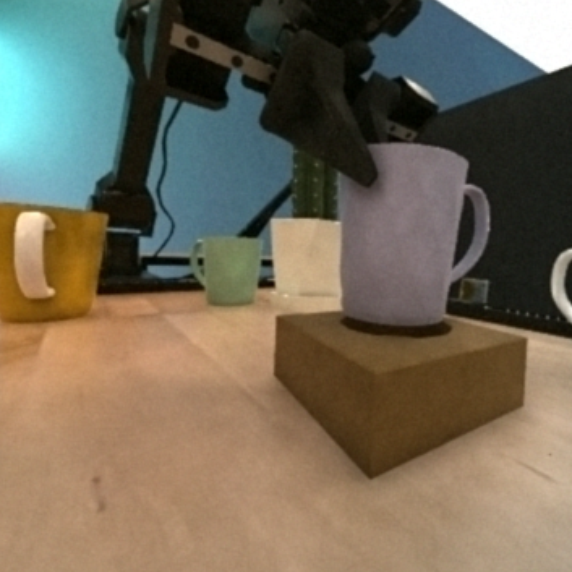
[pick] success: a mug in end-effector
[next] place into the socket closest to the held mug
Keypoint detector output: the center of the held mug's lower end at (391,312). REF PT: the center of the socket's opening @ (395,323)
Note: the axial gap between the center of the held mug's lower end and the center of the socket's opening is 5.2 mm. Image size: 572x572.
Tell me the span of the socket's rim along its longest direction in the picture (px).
112
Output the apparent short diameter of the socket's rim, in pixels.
25
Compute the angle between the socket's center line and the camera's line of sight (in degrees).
77.6
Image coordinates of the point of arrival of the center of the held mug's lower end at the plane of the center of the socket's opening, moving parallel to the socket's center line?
(391,320)
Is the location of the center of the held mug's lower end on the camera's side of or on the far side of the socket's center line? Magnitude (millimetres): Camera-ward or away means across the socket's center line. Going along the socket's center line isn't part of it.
Hard to tell from this view: somewhere between 3.0 mm to the camera's side and 18.0 mm to the far side. A closer look or another angle would help.
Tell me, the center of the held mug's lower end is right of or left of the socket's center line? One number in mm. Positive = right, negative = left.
-3.0
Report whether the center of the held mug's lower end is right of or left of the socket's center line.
left
